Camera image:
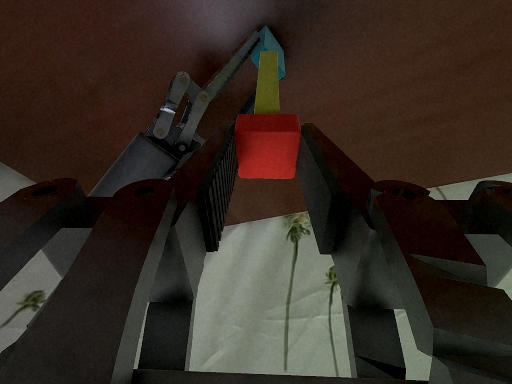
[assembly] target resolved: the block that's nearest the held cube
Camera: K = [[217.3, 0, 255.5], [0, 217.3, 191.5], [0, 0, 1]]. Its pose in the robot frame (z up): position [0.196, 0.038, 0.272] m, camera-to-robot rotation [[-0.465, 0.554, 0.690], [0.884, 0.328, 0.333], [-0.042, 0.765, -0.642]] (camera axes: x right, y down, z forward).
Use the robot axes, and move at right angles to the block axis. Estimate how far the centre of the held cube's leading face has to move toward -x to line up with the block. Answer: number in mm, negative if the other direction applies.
-2.9

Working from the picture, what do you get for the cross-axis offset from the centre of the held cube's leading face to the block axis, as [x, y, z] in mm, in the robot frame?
[2.9, 1.6, 0.0]

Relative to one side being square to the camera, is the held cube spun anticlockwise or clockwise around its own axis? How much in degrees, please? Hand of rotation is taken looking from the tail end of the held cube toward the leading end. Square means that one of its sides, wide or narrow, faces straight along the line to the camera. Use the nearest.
2° clockwise

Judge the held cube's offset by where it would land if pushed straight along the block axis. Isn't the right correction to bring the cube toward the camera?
No

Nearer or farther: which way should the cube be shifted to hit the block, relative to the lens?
Farther

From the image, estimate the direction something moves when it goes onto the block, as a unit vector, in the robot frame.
[0.00, 0.00, -1.00]

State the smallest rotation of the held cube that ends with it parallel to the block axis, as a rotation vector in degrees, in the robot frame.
[1, 0, 0]
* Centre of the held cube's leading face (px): (266, 138)
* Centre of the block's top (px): (267, 133)
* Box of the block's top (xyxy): [253, 110, 279, 153]
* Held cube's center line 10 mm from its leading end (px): (266, 151)
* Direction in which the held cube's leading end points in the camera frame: [0.03, -0.77, 0.64]
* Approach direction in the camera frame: [0.04, -0.77, 0.64]
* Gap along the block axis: 9.3 mm
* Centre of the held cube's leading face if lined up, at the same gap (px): (266, 144)
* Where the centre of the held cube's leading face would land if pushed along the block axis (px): (267, 128)
